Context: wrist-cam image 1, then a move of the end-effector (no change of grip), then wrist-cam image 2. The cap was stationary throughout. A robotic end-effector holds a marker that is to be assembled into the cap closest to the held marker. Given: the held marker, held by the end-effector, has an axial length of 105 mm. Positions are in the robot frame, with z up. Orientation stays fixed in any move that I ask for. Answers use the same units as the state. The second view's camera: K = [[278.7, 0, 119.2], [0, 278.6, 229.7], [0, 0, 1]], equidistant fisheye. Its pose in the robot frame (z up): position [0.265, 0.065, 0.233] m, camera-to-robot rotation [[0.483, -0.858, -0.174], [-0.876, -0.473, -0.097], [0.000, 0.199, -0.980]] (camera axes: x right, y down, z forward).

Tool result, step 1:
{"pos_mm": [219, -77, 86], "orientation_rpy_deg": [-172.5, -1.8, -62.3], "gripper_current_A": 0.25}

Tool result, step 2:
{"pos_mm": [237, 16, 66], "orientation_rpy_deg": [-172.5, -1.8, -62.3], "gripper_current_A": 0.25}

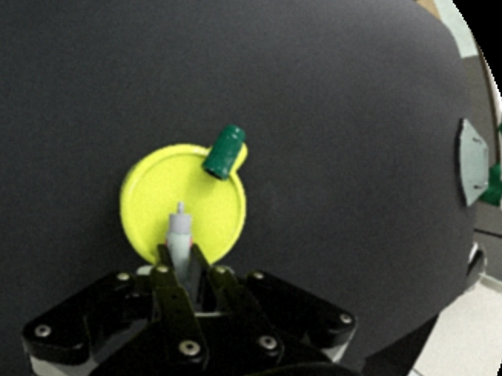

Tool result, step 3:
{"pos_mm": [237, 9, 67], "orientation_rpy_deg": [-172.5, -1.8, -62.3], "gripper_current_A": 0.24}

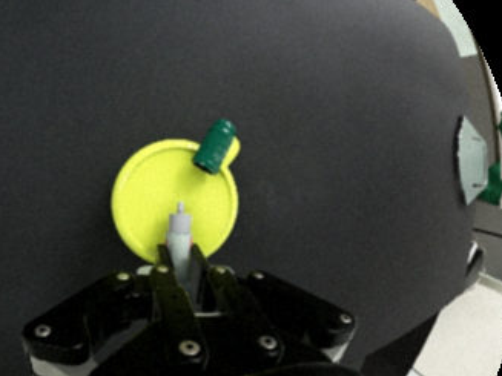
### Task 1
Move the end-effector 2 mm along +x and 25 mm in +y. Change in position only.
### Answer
[2, 25, 0]
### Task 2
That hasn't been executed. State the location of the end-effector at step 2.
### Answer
[237, 16, 66]
